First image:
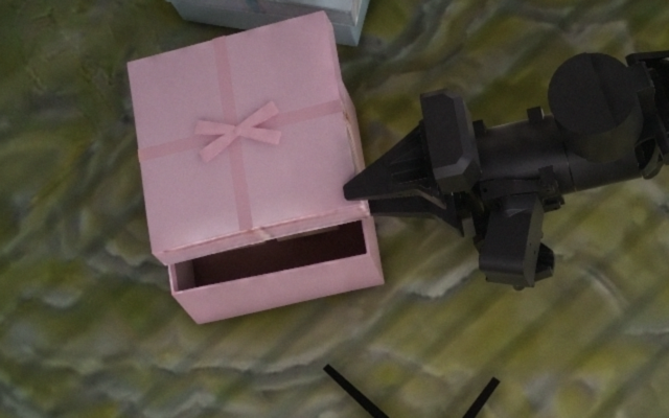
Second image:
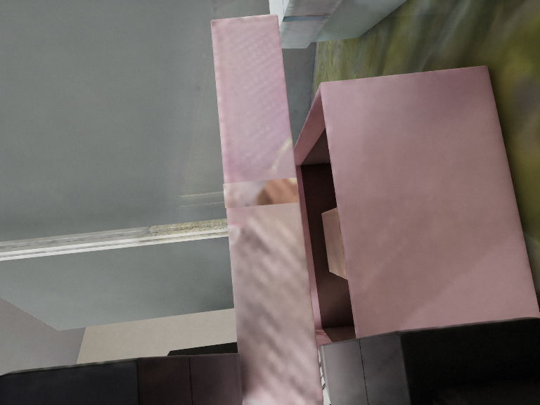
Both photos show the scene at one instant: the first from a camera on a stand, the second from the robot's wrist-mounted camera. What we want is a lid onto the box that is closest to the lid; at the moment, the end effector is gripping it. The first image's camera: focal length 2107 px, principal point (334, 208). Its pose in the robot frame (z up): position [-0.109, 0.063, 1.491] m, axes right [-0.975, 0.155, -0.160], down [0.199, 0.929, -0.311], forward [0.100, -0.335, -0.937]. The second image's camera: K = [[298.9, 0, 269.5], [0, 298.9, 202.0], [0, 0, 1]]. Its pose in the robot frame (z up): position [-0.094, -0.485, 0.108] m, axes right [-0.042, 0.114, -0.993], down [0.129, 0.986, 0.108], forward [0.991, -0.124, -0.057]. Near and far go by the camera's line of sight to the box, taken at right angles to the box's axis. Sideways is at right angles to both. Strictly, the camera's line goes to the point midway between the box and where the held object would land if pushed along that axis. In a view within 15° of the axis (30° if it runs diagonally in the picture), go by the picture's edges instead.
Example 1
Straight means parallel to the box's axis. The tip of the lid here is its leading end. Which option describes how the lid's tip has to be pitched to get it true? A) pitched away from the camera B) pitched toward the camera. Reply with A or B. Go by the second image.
A
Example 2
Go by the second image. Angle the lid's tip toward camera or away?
away
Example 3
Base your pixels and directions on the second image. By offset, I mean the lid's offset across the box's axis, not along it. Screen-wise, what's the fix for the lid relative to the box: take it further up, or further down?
Take it further down on the screen.
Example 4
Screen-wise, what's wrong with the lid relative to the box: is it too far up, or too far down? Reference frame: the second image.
It's too far up on the screen.
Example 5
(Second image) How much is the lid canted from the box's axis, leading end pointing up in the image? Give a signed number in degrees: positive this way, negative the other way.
-1
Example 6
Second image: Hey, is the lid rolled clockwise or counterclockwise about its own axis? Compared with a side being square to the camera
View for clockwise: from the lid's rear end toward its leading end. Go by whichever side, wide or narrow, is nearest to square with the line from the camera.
counterclockwise
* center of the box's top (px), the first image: (255, 181)
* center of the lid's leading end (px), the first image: (251, 144)
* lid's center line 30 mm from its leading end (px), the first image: (240, 130)
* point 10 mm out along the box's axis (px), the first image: (252, 176)
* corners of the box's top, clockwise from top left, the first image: (144, 109), (338, 68), (371, 255), (170, 296)
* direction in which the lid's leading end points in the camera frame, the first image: [0.23, 0.31, 0.92]
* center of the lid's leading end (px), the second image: (290, 210)
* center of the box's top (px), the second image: (311, 247)
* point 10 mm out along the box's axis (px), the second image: (295, 249)
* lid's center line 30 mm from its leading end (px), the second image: (243, 215)
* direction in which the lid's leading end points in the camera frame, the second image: [0.99, -0.11, -0.01]
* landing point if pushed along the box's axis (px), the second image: (306, 208)
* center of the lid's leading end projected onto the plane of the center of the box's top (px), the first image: (254, 149)
